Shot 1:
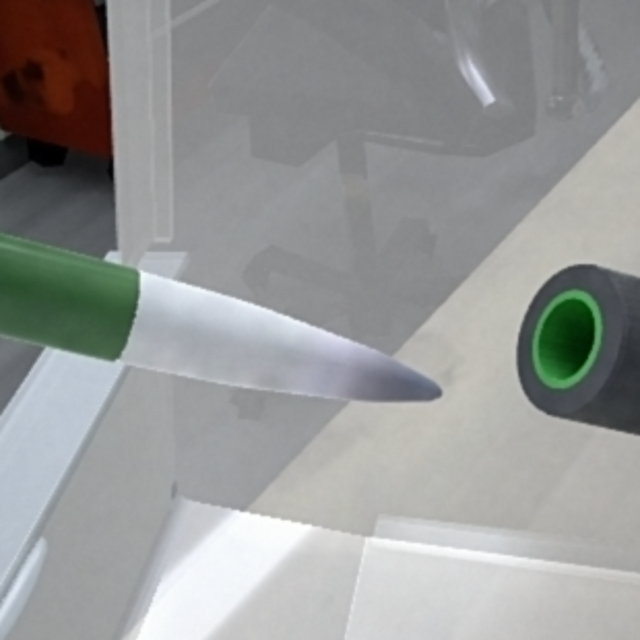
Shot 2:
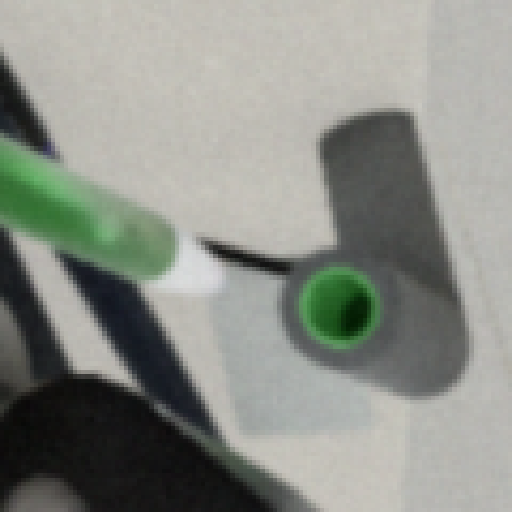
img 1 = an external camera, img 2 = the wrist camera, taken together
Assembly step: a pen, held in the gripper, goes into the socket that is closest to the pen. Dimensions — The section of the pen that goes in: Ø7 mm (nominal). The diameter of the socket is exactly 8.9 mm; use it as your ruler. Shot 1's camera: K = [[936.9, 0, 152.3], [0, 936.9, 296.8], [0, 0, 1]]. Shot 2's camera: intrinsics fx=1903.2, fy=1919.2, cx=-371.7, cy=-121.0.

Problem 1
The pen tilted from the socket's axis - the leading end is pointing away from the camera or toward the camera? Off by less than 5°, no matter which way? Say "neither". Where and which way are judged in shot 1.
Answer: neither
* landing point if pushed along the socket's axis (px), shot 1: (586, 426)
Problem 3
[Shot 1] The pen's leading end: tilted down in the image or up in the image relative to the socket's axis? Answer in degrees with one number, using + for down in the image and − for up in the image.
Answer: 1
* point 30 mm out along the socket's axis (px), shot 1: (308, 276)
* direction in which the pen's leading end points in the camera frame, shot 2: [0.55, 0.30, 0.78]
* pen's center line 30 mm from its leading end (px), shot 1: (144, 320)
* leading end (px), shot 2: (224, 283)
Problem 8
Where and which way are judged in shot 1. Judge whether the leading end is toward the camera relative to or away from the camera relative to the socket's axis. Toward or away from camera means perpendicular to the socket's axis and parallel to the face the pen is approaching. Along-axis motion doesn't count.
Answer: toward
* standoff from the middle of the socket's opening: 16.6 mm
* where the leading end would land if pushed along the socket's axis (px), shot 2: (263, 300)
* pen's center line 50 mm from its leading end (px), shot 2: (89, 221)
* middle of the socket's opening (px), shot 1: (565, 339)
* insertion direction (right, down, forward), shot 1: [0.95, 0.22, 0.22]
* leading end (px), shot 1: (440, 393)
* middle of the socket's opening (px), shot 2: (339, 307)
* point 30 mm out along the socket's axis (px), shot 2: (271, 274)
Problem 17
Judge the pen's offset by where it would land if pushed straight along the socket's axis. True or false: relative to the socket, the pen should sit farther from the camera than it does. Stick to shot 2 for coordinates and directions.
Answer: False
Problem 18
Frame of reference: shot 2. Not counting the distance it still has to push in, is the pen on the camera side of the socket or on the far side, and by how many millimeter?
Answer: On the far side, 9.8 mm.
